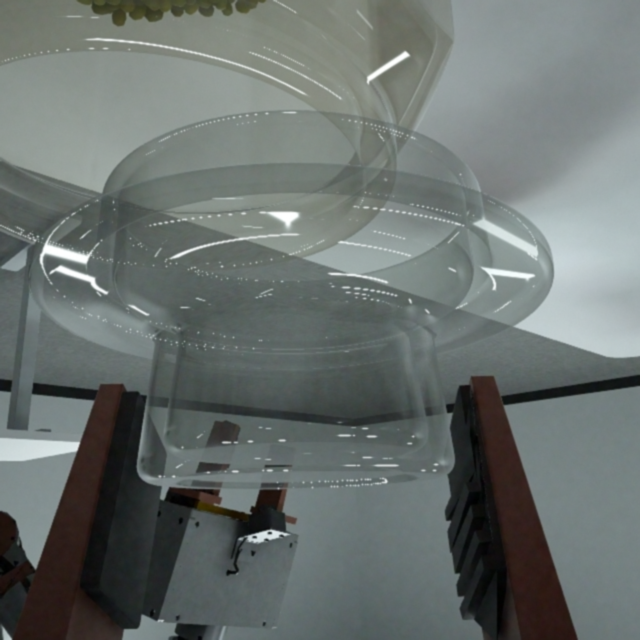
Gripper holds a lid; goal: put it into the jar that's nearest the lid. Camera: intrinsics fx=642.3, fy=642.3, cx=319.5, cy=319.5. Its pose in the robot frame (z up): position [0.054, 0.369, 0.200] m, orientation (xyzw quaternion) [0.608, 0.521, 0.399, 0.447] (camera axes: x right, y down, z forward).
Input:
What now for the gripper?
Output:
Shift the lid 27 mm left. Then slide it straight in.
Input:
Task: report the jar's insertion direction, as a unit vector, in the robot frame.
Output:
[0.00, 0.00, -1.00]
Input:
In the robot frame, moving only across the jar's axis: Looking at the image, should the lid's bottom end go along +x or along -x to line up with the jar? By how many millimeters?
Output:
-x, 8 mm
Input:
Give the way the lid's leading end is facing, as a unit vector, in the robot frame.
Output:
[0.02, -0.01, -1.00]
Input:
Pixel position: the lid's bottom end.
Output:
(293, 218)
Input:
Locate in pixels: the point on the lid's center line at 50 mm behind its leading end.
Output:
(297, 458)
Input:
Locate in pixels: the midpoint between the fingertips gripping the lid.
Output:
(299, 420)
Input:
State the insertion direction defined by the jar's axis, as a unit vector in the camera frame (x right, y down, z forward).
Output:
[-0.02, -0.96, 0.28]
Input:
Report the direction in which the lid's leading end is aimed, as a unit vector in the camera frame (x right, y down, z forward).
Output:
[-0.02, -0.95, 0.30]
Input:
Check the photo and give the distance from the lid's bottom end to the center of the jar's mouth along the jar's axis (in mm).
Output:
5 mm
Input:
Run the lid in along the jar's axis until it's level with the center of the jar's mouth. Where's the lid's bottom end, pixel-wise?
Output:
(293, 198)
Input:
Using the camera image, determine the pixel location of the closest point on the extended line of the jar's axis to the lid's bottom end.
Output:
(162, 212)
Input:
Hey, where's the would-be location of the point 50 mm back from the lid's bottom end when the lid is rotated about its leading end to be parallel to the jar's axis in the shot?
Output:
(296, 458)
